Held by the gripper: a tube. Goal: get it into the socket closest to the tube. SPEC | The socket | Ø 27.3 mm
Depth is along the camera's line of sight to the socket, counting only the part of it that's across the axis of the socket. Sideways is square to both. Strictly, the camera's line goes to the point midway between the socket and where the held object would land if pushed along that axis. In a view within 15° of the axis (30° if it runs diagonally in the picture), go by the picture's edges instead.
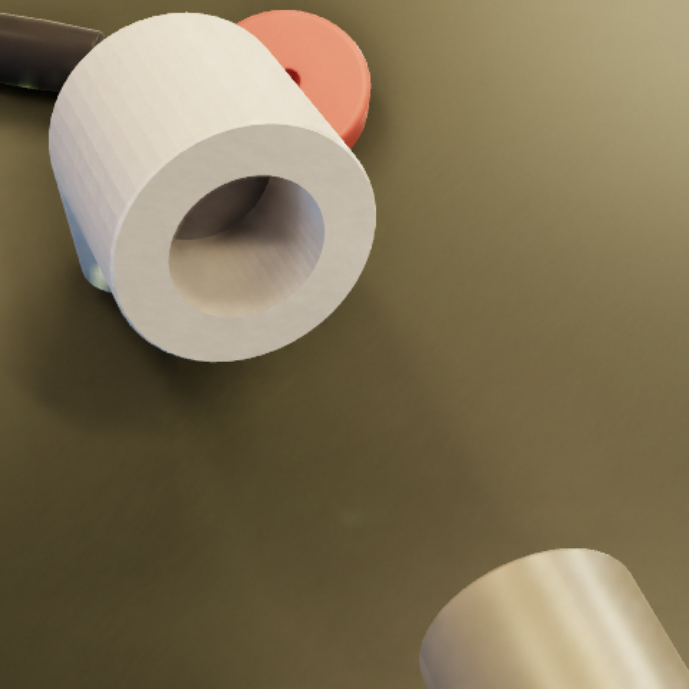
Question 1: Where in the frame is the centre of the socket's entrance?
[247, 248]
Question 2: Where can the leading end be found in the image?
[527, 627]
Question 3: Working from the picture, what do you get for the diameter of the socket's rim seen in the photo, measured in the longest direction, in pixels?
165
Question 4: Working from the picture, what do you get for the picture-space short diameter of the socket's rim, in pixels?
131
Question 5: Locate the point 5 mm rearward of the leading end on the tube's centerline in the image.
[546, 664]
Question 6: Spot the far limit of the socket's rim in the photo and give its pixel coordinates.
[283, 301]
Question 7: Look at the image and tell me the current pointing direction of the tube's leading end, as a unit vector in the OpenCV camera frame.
[-0.29, -0.63, 0.72]
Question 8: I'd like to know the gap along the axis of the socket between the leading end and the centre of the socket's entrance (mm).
103.6
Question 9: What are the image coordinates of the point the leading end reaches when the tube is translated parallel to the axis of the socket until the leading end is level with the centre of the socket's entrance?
[216, 163]
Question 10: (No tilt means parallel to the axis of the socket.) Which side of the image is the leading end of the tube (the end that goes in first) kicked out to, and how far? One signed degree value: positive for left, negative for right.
-6°
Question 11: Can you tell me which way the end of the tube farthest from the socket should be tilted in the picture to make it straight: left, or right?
Right
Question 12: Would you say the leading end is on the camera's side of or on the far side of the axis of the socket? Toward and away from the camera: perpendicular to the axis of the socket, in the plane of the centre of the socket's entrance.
Camera's side
